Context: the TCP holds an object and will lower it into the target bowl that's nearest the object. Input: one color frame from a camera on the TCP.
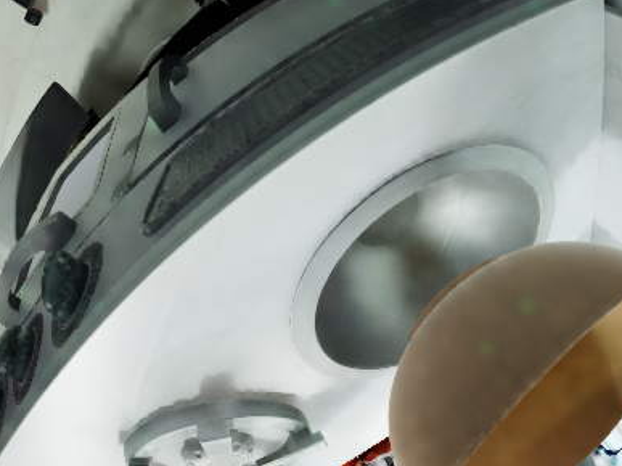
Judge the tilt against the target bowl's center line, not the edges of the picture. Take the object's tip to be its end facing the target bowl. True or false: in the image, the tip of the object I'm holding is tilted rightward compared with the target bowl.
False
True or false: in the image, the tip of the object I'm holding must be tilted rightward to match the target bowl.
True
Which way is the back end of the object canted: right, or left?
It's canted right.
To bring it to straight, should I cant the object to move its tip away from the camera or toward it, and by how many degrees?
Tip toward the camera, 14°
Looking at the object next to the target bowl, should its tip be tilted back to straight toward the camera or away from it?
Its tip should be tilted back toward the camera.
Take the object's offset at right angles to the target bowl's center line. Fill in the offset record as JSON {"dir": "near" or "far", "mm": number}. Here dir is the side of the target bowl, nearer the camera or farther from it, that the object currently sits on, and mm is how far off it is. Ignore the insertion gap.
{"dir": "near", "mm": 27}
